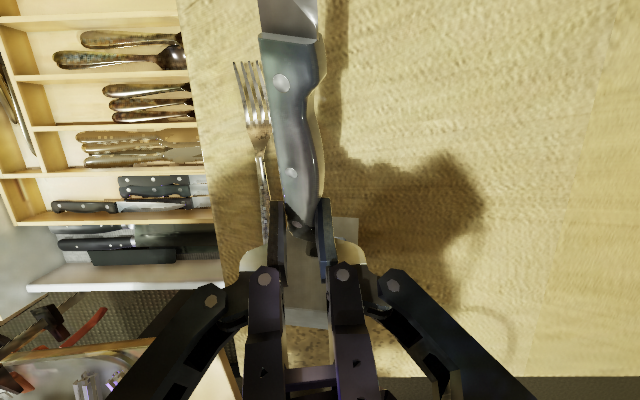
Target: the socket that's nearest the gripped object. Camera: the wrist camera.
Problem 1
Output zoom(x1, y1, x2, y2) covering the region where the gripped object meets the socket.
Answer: zoom(250, 100, 410, 260)
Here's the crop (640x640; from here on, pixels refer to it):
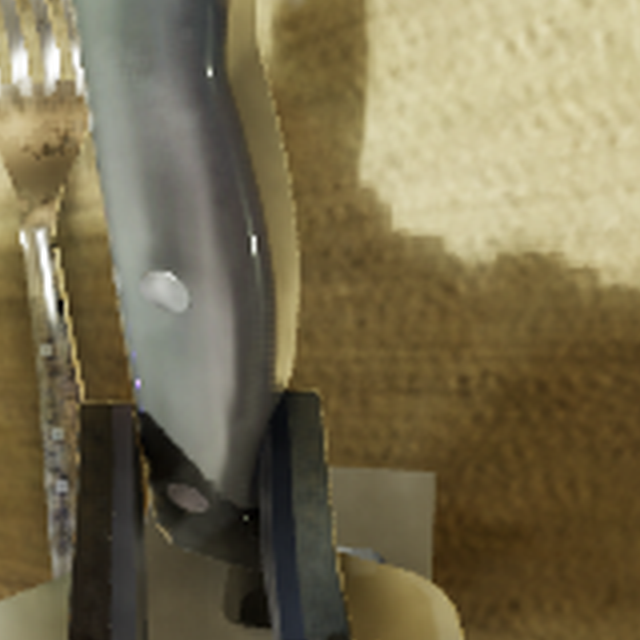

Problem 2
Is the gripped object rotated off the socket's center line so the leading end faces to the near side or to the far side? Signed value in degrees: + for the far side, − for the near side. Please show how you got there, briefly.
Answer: Leading end at (230, 537)
50 mm back along its center line: (214, 300)
If it were straight, that would be at (181, 307)
The difference has a component of 2.6 px to the far side
At about 6.22 px/mm, that's 2.6 / 6.22 = 0.4 mm
Its tail end leans asin(0.4 / 50) = 0° that way
Final answer: 0

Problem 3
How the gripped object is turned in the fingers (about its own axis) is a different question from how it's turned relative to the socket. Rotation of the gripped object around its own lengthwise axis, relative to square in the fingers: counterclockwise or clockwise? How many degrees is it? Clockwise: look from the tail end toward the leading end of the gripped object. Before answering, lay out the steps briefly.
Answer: Across its leading end, its midline runs from (187, 524) to (275, 551)
Square in the fingers, that would run from (183, 541) to (277, 533)
So it's rolled about 25° clockwise
Final answer: 25° clockwise

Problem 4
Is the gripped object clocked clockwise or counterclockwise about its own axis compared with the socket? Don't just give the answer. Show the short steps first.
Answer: Across its leading end, its midline runs from (187, 524) to (275, 551)
Matched to the socket, that would run from (184, 532) to (277, 542)
So it's rolled about 12° clockwise
Final answer: Clockwise

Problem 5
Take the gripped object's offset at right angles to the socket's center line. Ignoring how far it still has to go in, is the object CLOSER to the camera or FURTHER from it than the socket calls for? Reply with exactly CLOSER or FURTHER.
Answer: FURTHER

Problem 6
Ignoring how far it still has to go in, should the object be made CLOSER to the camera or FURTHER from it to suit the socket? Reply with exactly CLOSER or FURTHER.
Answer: CLOSER

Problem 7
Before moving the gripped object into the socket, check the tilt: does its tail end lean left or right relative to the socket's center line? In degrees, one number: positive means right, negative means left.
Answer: 4

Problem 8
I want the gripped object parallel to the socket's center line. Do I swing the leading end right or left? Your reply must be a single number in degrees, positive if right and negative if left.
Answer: 4

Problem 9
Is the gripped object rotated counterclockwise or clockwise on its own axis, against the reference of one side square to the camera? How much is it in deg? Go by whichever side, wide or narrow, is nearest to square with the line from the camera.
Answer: 25° clockwise

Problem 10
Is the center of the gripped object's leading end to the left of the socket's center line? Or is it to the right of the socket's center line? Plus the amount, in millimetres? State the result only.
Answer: 10.1 mm left

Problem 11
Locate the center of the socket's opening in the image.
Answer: (304, 586)

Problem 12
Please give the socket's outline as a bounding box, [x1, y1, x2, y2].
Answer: [218, 539, 387, 638]

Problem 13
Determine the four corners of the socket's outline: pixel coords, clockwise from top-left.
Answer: (233, 539), (387, 549), (381, 638), (218, 624)

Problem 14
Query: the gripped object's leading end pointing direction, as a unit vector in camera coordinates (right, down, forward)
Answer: [0.00, 0.64, 0.77]

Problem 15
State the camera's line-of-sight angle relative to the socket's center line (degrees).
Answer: 29

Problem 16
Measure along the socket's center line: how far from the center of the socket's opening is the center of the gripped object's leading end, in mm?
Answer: 12.5 mm

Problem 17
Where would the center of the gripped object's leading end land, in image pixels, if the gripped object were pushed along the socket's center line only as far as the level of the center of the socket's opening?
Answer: (239, 578)

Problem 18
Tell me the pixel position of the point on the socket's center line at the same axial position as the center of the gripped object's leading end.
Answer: (300, 546)

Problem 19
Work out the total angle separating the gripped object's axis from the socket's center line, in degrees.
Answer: 4
